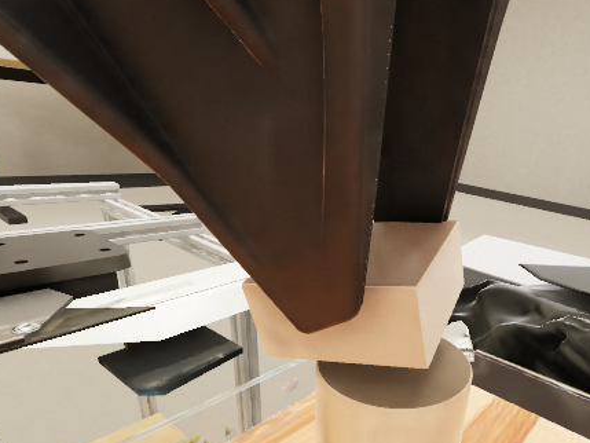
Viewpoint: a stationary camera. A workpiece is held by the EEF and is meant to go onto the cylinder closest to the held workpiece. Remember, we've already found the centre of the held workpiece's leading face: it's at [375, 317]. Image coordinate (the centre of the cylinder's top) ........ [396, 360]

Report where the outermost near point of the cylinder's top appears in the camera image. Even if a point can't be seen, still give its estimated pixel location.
[394, 410]
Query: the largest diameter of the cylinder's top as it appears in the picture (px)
158 px
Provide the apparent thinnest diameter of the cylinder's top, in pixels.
84 px
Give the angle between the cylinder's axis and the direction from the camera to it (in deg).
58°
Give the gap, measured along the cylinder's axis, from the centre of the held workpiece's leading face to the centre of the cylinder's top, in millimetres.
8 mm
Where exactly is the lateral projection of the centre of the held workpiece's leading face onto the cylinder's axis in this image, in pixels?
[399, 323]
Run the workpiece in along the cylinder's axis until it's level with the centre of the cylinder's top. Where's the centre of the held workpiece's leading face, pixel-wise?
[373, 353]
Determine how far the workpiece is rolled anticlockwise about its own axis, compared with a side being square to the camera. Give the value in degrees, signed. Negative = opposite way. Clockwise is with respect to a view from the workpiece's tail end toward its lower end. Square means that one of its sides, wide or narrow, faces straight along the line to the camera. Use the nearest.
-27
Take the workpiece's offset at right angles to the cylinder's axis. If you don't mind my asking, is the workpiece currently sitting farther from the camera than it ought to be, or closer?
farther
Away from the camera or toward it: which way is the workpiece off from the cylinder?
away
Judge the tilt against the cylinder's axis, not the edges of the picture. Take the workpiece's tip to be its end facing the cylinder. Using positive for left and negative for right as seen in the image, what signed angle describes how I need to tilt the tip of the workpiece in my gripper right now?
13°
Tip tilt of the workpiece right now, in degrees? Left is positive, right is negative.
-13°
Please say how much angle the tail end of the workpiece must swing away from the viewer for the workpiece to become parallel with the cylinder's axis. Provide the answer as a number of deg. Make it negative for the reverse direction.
4
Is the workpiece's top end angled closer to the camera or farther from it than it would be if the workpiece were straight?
It's angled closer to the camera.
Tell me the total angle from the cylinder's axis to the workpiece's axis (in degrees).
13°
